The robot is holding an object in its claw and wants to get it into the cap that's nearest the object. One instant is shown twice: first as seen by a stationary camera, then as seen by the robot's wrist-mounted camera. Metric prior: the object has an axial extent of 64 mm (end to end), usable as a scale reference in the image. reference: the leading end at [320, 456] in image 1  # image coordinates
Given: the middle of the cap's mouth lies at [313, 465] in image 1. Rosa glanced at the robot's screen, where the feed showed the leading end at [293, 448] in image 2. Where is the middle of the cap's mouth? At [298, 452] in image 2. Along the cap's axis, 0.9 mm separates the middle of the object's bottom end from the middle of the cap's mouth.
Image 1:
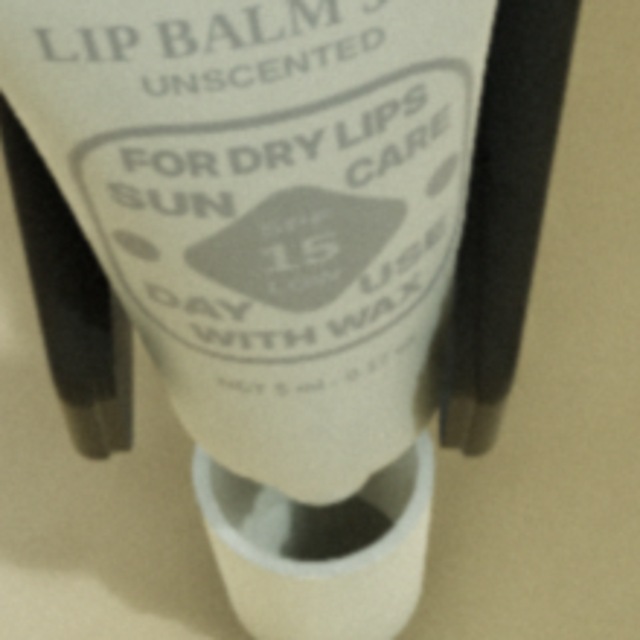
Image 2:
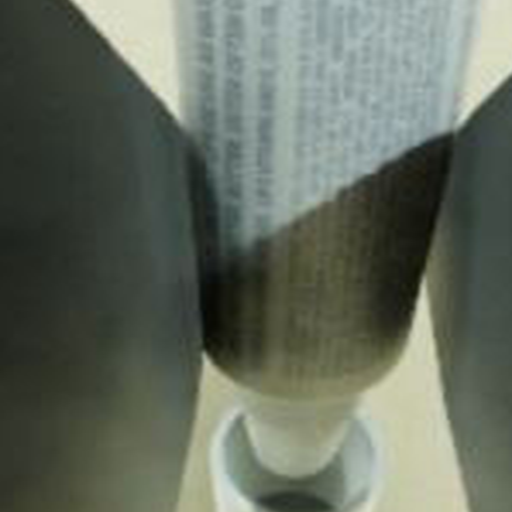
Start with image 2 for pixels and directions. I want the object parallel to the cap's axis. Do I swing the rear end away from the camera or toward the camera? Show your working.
If it were straight, the object would be seen about 32° from end-on
It's seen about 37° from end-on
Its rear end leans 37 - 32 = 5° away from the camera, so its leading end points toward the camera
Answer: Toward
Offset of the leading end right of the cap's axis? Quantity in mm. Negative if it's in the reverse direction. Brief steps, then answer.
Leading end at [293, 448], cap at [298, 452]
Gap along the axis ≈ 0.9 mm
Pushed straight in, it lands at [293, 454]
Its miss has a component of 5.1 px left
Scale that way ≈ 11.73 px/mm
Offset = 5.1 / 11.73 = 0.4 mm
Answer: -0.4
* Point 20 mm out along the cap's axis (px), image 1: [293, 311]
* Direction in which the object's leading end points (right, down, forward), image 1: [-0.01, 0.28, 0.96]
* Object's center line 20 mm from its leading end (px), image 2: [308, 284]
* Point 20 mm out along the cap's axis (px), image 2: [313, 305]
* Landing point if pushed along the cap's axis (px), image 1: [320, 462]
